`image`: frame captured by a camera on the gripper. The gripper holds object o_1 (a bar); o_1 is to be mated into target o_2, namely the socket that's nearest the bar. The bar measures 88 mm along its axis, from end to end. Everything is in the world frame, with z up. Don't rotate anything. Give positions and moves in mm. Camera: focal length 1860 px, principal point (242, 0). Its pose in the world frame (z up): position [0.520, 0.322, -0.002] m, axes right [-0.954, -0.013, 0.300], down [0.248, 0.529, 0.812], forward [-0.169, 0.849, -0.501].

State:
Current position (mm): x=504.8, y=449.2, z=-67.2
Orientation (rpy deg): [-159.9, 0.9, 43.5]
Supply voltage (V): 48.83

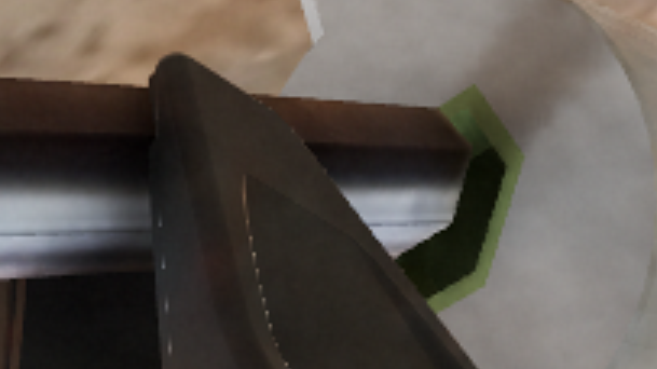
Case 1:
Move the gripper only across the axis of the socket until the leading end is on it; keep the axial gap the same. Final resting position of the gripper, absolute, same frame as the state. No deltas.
x=505.8, y=450.2, z=-65.2
